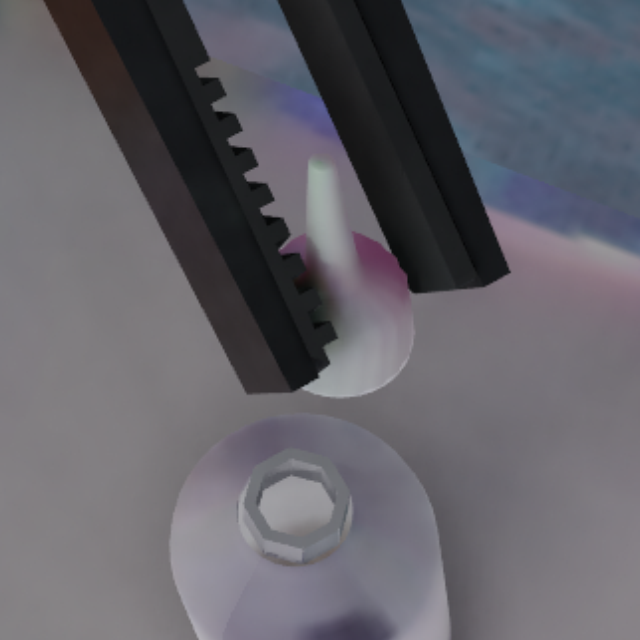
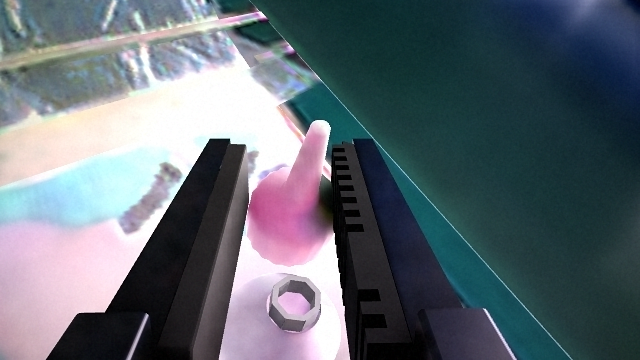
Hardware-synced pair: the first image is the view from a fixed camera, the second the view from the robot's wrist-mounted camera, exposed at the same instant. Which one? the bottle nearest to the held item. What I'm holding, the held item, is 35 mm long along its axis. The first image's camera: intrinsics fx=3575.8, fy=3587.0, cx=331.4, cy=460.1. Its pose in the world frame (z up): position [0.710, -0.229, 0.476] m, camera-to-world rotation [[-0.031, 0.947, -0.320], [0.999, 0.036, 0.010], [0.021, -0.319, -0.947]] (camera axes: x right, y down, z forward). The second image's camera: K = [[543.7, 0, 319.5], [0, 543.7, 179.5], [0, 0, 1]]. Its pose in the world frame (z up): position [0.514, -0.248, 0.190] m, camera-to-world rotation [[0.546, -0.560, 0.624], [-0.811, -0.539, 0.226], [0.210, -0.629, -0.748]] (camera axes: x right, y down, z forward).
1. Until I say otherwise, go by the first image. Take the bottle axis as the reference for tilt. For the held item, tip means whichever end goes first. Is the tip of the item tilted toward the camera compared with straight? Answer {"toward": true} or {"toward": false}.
{"toward": true}
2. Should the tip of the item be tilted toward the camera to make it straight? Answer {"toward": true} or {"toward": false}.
{"toward": false}
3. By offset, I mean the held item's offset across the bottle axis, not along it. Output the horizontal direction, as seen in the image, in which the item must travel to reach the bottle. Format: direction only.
left
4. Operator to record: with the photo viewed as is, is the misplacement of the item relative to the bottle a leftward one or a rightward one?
Rightward
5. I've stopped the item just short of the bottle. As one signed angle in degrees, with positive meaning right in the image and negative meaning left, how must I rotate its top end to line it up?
4°
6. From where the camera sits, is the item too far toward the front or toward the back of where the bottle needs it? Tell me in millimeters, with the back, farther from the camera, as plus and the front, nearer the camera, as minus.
+8 mm
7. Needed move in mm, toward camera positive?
8 mm
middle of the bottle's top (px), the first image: (296, 497)
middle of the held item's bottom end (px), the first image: (340, 337)
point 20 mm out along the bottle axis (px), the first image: (299, 443)
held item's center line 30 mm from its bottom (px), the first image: (328, 186)
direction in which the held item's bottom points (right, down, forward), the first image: [0.04, 0.49, 0.87]
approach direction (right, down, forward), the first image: [-0.02, 0.32, 0.95]
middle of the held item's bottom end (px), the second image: (288, 227)
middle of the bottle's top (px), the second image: (296, 297)
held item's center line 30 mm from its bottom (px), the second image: (312, 144)
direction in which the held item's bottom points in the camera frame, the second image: [-0.16, 0.47, 0.87]
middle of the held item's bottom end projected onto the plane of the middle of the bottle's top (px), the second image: (264, 309)
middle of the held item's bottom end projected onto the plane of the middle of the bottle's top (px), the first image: (333, 438)
